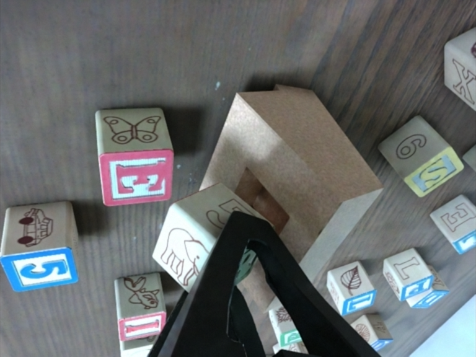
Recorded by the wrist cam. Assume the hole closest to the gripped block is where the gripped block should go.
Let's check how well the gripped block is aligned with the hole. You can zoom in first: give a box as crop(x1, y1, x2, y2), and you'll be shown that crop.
crop(130, 100, 370, 340)
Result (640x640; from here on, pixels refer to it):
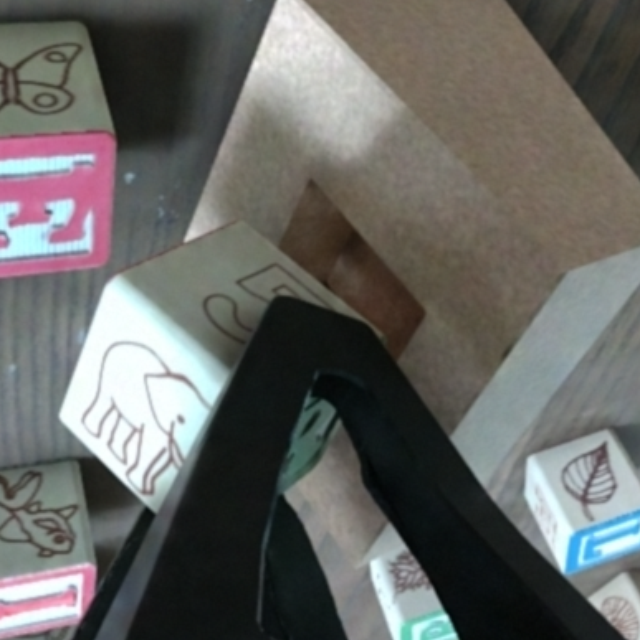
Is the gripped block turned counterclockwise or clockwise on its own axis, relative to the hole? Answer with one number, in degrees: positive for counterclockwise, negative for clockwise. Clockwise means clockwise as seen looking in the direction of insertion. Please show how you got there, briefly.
Across its leading end, its midline runs from [214, 285] to [353, 403]
Matched to the hole, that would run from [216, 282] to [351, 407]
So it's rolled about 3° counterclockwise
Answer: 3
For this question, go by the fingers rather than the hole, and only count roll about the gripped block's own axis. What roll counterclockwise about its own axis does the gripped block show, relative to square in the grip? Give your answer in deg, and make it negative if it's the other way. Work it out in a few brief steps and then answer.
Across its leading end, its midline runs from [214, 285] to [353, 403]
Square in the fingers, that would run from [219, 276] to [347, 412]
So it's rolled about 8° counterclockwise
Answer: 8
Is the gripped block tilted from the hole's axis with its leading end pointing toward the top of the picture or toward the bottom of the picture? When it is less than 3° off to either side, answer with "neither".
up
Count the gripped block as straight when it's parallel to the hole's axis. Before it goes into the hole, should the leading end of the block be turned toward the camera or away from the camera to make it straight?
toward
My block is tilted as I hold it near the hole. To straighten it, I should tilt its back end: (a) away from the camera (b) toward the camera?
a
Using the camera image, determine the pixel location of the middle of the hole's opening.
[330, 307]
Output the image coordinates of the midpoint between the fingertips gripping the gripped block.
[269, 385]
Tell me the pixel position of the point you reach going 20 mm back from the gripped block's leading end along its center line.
[200, 392]
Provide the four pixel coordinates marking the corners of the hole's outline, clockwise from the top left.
[310, 176], [427, 312], [351, 436], [251, 303]
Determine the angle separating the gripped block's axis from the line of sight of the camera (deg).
43°
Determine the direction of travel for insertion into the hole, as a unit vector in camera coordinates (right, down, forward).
[0.77, -0.17, 0.62]
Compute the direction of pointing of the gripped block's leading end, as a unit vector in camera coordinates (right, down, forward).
[0.58, -0.26, 0.77]
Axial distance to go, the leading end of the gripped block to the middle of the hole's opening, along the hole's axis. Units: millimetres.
11.3 mm
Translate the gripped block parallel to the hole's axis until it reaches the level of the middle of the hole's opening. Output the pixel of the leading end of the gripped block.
[335, 325]
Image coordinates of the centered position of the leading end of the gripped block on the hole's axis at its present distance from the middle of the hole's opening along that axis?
[277, 323]
